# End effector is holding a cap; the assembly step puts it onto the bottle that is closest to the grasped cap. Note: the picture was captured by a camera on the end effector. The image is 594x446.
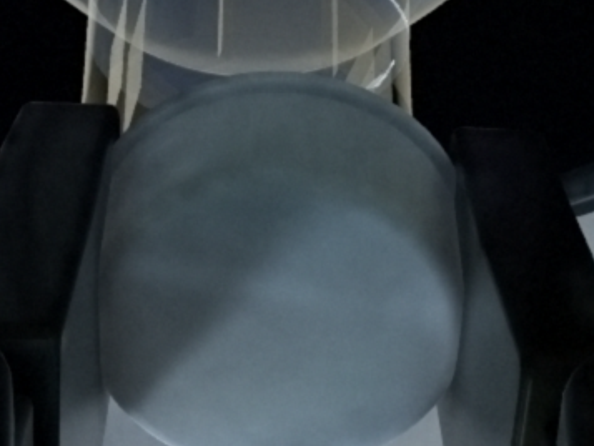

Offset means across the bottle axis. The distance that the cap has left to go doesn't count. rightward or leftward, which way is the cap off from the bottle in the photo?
rightward
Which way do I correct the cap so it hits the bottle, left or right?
left
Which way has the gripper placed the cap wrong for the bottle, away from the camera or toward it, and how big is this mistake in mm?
Away from the camera, 3.1 mm.
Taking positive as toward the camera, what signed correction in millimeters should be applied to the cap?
+3.1 mm
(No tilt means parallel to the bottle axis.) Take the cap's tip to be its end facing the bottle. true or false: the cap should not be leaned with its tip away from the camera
true
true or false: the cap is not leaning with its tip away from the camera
false
